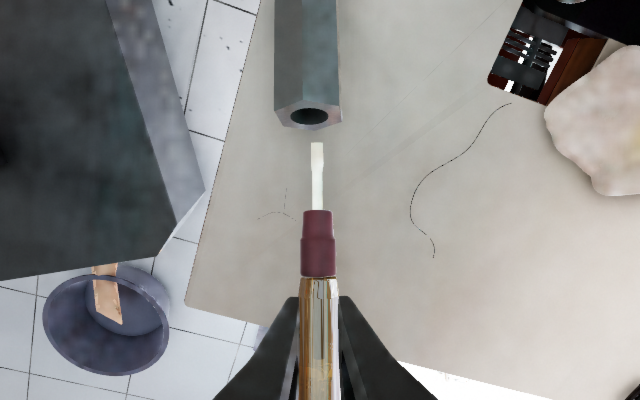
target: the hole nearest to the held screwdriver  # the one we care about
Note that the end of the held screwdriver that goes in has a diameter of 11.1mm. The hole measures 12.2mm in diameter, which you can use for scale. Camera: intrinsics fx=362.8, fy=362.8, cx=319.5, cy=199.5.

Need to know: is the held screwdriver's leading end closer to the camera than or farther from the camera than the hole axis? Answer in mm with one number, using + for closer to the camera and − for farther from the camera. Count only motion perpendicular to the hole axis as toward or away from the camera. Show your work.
Leading end at (316, 142), hole at (309, 116)
Gap along the axis ≈ 7.6 mm
Pushed straight in, it lands at (316, 120)
Its miss has a component of 4.2 px farther from the camera
Scale that way ≈ 1.33 px/mm
Offset = 4.2 / 1.33 = 3.2 mm
Answer: -3.2

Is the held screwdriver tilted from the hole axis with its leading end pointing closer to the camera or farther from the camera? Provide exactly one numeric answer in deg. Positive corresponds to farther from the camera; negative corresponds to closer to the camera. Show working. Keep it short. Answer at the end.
If it were straight, the held screwdriver would be seen about 69° from end-on
It's seen about 73° from end-on
Its tail end leans 73 - 69 = 4° farther from the camera, so its leading end points closer to the camera
Answer: -4

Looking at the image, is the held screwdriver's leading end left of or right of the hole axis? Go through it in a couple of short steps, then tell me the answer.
Leading end at (316, 142), hole at (309, 116)
Gap along the axis ≈ 7.6 mm
Pushed straight in, it lands at (316, 120)
Its miss has a component of 7.0 px right
Scale that way ≈ 3.11 px/mm
Offset = 7.0 / 3.11 = 2.3 mm
Answer: right
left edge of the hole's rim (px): (290, 117)
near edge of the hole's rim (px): (309, 108)
